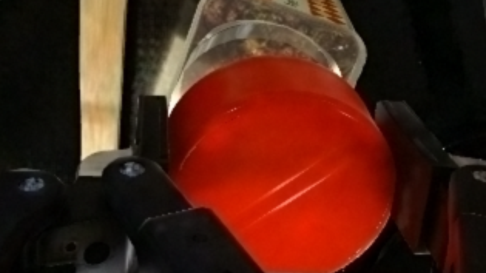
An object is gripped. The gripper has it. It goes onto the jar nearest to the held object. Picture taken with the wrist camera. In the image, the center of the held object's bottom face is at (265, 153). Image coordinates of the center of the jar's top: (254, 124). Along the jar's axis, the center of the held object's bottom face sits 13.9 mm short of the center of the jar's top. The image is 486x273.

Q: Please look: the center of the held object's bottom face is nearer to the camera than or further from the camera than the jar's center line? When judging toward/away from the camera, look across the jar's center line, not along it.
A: Further
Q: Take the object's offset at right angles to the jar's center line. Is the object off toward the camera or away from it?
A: away
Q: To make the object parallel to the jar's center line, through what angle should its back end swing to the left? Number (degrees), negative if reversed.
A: 11
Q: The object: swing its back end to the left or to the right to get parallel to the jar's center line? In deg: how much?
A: 11° left
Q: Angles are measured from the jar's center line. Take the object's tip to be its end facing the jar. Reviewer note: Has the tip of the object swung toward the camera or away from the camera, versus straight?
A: The tip has swung 7° toward the camera.
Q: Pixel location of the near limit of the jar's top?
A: (261, 37)
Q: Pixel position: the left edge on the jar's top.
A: (167, 116)
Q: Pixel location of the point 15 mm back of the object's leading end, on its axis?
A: (275, 184)
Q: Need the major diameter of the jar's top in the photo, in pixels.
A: 179
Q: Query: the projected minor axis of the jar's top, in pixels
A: 165
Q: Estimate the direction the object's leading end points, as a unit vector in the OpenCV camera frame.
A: [-0.02, -0.40, 0.92]
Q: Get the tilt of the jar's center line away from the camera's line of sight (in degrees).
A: 20
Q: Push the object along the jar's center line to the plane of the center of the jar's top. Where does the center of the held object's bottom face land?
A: (266, 134)
